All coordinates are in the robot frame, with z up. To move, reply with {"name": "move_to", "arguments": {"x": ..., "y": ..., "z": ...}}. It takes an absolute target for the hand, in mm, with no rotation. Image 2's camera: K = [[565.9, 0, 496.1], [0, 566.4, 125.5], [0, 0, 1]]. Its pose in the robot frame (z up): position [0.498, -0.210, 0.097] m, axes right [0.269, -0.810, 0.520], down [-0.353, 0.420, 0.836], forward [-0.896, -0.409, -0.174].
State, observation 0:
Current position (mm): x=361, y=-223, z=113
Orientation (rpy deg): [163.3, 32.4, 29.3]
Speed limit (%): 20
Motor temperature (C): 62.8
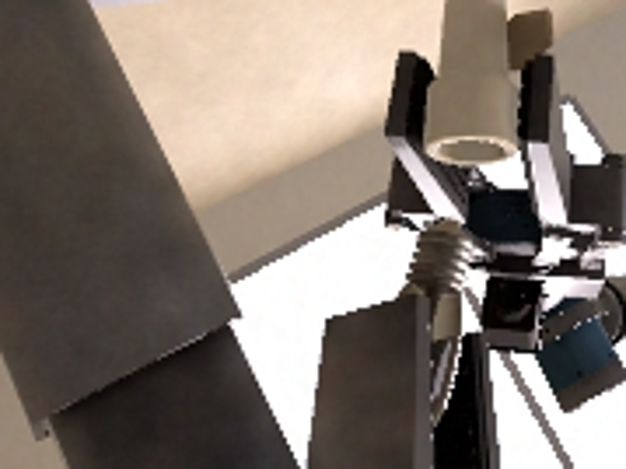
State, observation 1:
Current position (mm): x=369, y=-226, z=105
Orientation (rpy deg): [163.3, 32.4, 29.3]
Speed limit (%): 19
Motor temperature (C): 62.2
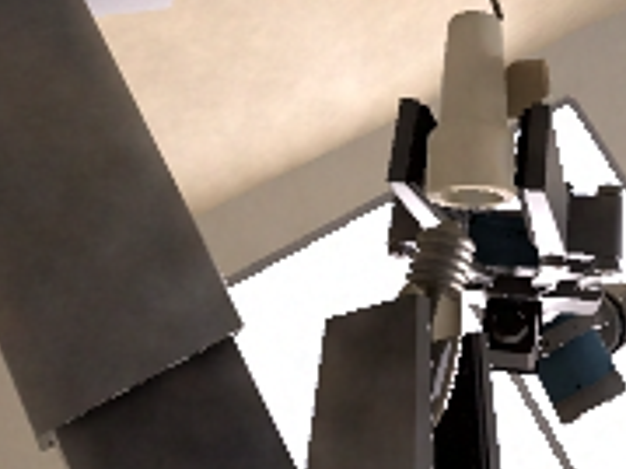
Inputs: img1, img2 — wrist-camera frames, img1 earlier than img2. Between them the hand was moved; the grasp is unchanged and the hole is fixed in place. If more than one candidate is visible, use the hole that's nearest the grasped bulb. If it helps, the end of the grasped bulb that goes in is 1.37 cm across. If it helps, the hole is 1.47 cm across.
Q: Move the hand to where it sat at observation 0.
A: {"name": "move_to", "arguments": {"x": 361, "y": -223, "z": 113}}
